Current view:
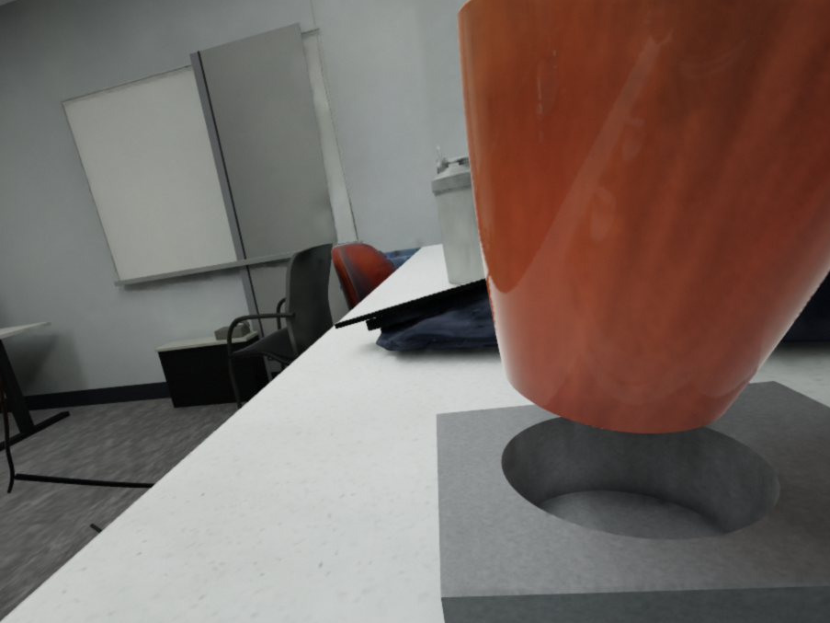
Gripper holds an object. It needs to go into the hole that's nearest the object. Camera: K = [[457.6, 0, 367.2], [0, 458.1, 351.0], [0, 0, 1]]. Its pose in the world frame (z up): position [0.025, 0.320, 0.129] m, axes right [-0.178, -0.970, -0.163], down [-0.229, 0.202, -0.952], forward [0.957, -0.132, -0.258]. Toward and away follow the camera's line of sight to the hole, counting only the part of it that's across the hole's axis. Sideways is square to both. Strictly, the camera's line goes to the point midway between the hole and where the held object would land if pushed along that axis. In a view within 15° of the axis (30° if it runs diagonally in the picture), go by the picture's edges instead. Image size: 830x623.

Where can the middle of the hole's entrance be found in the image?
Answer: (622, 460)
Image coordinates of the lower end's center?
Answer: (605, 377)
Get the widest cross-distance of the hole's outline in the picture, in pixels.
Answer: 280 px
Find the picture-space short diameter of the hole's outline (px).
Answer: 123 px
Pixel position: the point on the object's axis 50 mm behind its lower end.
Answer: (647, 165)
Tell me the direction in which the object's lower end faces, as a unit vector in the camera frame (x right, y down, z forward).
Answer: [0.05, 0.90, 0.43]
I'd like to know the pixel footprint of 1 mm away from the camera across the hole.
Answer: 1.8
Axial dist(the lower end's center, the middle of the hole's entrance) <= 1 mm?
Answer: No
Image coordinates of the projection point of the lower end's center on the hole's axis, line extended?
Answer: (620, 367)
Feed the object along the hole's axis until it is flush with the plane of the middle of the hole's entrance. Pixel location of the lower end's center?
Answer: (608, 473)
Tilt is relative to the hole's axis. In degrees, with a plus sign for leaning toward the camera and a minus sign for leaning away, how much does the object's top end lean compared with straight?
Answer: +6.7°
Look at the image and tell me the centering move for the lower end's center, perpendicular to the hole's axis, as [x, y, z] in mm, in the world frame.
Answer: [3.8, -7.3, 0.0]
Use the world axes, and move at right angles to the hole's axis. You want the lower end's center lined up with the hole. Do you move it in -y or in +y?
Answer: -y
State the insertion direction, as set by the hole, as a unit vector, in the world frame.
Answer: [0.00, 0.00, -1.00]
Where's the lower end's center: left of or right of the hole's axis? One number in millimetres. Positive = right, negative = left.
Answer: -3
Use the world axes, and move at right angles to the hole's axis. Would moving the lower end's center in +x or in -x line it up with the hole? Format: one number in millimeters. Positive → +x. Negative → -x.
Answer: +4
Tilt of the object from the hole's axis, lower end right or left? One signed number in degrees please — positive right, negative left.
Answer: -10.3
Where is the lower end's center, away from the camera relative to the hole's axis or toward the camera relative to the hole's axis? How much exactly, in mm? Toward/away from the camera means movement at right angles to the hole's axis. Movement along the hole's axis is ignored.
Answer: Toward, 7 mm
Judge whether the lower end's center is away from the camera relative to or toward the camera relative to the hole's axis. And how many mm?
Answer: Toward, 7 mm
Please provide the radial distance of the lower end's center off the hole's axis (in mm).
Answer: 8 mm
